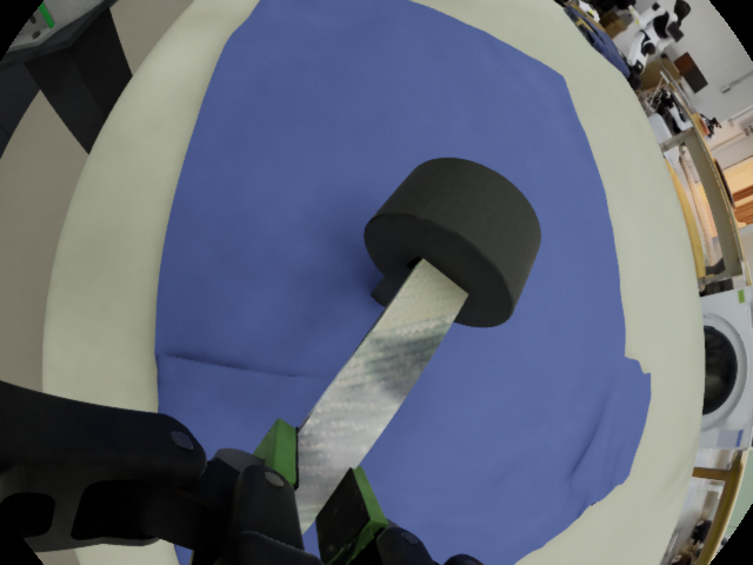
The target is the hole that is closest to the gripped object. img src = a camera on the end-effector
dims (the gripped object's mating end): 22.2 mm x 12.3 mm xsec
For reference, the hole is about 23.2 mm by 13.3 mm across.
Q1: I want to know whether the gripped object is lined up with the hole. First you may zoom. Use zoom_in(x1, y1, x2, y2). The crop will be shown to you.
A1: zoom_in(280, 230, 520, 470)
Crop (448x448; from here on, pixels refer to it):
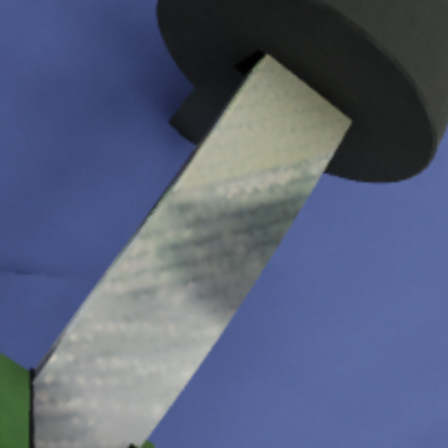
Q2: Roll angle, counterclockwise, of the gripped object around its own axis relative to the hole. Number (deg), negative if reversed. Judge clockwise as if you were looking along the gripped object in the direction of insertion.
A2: 6
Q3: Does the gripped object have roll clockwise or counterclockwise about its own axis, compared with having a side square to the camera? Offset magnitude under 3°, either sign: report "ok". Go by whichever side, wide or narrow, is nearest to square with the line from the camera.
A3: Clockwise
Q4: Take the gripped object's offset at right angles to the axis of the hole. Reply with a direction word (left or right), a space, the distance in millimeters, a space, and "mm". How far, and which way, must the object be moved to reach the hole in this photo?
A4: left 2.6 mm
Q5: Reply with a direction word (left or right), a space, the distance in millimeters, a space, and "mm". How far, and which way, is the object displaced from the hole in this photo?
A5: right 2.6 mm
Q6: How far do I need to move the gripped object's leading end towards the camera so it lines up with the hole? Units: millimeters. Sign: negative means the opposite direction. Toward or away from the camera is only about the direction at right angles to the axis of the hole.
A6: -2.8
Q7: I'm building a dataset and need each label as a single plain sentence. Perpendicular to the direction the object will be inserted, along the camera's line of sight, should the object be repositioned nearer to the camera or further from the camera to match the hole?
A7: It should be repositioned further from the camera.
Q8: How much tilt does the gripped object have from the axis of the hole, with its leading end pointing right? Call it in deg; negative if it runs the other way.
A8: 0
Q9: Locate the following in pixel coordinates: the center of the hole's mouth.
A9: x=286, y=92
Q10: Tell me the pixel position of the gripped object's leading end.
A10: x=298, y=95
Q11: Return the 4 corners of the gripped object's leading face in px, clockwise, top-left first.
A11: x=247, y=71, x=267, y=53, x=352, y=121, x=325, y=132
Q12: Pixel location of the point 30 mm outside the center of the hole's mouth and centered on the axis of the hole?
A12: x=210, y=209
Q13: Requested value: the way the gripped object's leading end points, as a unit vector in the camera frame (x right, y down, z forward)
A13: [0.56, -0.76, 0.32]
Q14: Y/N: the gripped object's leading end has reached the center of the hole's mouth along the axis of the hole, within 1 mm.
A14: Yes
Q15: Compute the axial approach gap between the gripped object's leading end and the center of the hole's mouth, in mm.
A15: 0.5 mm
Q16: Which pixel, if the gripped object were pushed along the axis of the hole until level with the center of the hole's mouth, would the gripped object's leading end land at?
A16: x=299, y=94
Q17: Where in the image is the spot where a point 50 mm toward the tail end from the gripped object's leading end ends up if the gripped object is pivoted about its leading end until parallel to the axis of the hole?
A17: x=162, y=303
